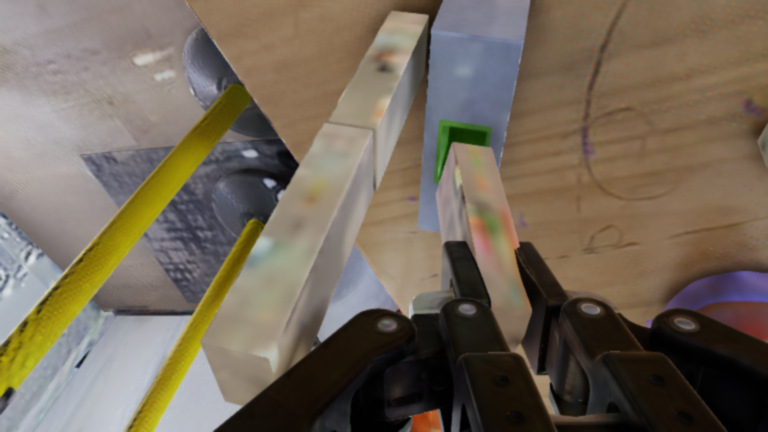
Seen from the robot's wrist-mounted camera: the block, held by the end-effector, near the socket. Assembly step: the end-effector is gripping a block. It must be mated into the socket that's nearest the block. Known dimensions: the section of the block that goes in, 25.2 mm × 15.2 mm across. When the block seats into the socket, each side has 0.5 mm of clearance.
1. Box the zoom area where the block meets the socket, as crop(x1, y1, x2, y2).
crop(330, 110, 550, 330)
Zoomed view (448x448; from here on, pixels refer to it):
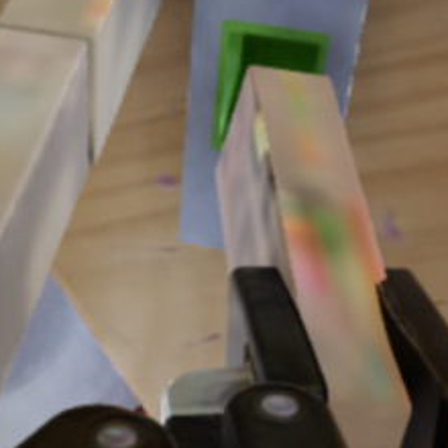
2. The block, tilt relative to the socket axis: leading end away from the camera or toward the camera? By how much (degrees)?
Away, 5°
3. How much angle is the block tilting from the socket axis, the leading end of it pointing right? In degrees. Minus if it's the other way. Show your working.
Leading end at (270, 125)
50 mm back along its center line: (307, 327)
If it were straight, that would be at (222, 331)
The difference has a component of 81.6 px right
At about 6.72 px/mm, that's 81.6 / 6.72 = 12.1 mm
Its tail end leans asin(12.1 / 50) = 14° that way, so its leading end points left
Answer: -14
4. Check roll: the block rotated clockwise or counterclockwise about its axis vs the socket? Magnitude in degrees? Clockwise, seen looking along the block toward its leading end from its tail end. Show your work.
Across its leading end, its midline runs from (230, 119) to (310, 131)
Matched to the socket, that would run from (229, 125) to (311, 125)
So it's rolled about 10° clockwise
Answer: Clockwise, 10°
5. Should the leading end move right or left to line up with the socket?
Left
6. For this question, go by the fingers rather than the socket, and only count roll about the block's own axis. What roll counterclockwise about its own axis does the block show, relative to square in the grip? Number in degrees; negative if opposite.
-9
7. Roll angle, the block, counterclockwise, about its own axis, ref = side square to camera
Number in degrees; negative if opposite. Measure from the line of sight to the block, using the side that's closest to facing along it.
-24
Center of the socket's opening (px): (266, 95)
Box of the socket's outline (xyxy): [218, 30, 320, 155]
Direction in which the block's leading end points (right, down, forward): [0.00, -0.66, 0.75]
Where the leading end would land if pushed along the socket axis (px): (276, 101)
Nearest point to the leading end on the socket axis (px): (261, 118)
